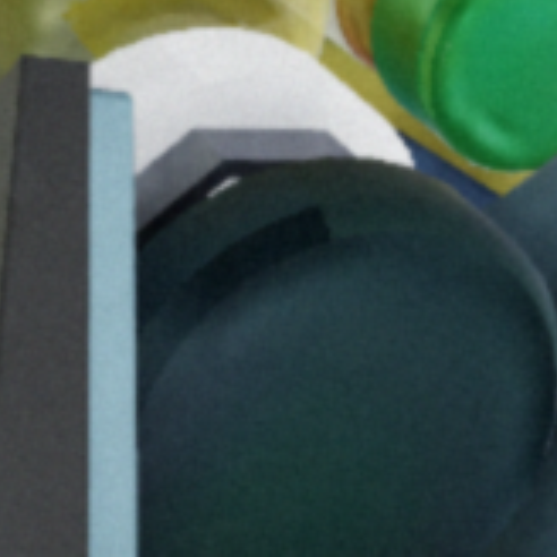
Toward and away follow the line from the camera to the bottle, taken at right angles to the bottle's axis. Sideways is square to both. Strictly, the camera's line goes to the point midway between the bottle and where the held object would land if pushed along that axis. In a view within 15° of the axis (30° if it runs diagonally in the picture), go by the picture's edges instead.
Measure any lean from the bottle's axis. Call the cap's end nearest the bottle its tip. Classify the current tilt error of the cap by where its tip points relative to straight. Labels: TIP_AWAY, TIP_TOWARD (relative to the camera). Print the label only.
TIP_AWAY
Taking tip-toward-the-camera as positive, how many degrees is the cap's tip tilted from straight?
-6 degrees
